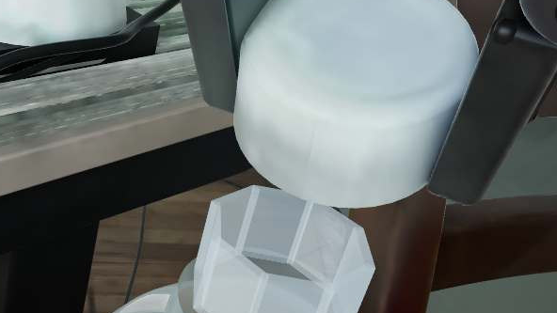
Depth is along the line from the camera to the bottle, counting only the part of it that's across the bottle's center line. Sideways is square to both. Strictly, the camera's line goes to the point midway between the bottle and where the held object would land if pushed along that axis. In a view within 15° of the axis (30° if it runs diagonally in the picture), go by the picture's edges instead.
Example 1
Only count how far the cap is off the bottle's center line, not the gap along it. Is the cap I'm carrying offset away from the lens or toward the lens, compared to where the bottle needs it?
It's offset away from the lens.

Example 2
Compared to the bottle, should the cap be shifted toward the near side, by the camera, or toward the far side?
Toward the near side, 9.3 mm.

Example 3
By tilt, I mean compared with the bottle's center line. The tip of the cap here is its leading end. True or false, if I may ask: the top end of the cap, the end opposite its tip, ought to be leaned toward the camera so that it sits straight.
False

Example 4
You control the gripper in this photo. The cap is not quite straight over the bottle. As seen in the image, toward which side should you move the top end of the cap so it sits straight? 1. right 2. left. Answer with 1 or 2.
1

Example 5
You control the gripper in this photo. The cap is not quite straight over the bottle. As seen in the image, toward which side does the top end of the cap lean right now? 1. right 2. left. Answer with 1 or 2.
2

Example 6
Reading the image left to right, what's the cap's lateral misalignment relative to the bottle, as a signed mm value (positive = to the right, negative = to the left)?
+1.5 mm
